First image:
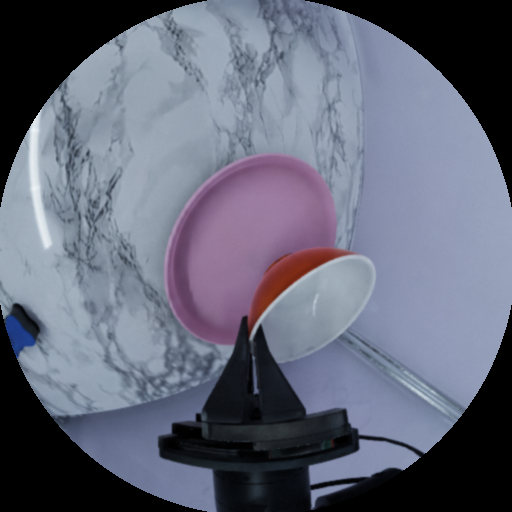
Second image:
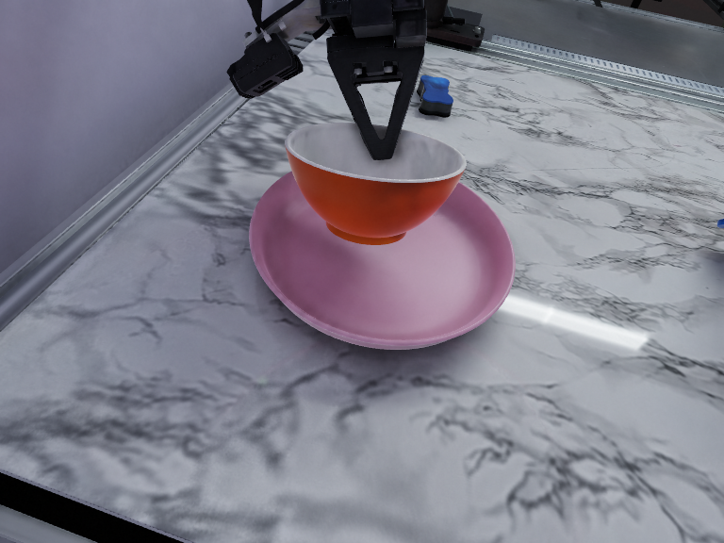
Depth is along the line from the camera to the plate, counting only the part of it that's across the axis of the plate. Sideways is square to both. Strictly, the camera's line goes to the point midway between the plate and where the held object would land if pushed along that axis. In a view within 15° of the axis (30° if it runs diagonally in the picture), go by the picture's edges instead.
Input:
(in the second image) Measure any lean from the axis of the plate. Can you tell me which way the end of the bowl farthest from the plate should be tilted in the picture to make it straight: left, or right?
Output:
Right
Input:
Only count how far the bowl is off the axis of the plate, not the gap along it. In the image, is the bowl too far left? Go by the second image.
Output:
Yes
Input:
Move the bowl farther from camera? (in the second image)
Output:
Yes
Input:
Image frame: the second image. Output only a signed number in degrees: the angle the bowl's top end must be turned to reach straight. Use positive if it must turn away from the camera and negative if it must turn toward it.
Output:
-15
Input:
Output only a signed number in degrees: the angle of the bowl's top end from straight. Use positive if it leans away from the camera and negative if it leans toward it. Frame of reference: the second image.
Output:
15
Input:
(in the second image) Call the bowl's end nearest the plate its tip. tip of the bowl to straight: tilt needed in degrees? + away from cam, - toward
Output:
+15°
